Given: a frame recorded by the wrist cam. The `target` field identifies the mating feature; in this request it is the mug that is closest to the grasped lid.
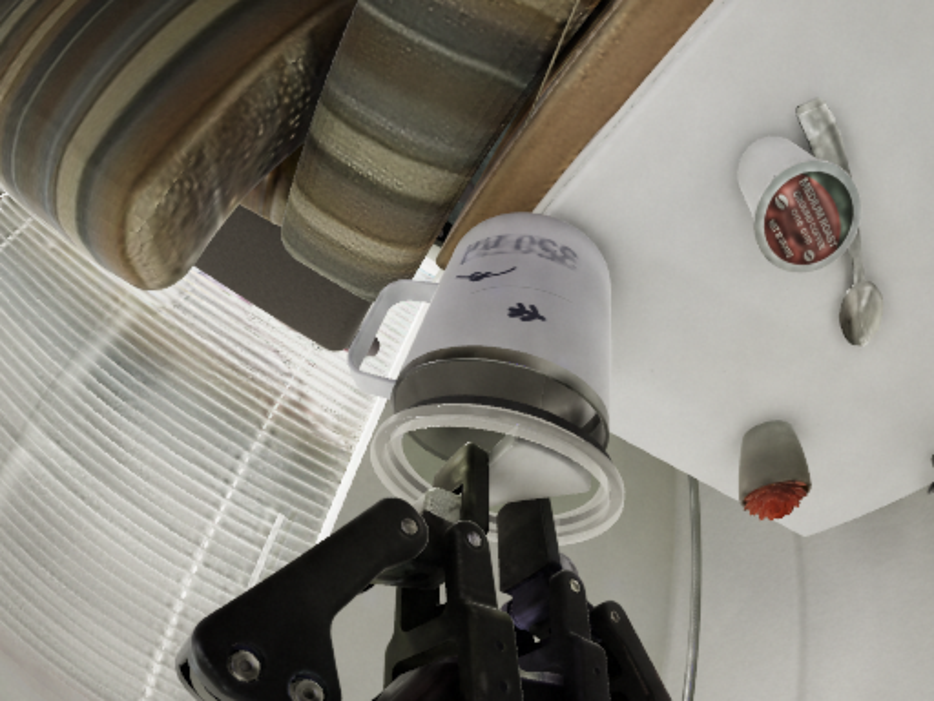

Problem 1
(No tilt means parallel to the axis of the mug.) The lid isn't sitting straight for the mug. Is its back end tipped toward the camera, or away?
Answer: Toward

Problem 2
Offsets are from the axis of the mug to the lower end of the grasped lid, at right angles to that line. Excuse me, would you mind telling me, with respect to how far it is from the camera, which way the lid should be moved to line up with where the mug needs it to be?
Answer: Farther from the camera

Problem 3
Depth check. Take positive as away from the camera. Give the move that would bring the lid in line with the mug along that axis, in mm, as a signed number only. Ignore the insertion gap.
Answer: +5.4

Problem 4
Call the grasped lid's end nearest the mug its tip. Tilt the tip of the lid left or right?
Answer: Left

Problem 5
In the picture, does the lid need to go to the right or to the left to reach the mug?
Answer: It needs to go to the left.
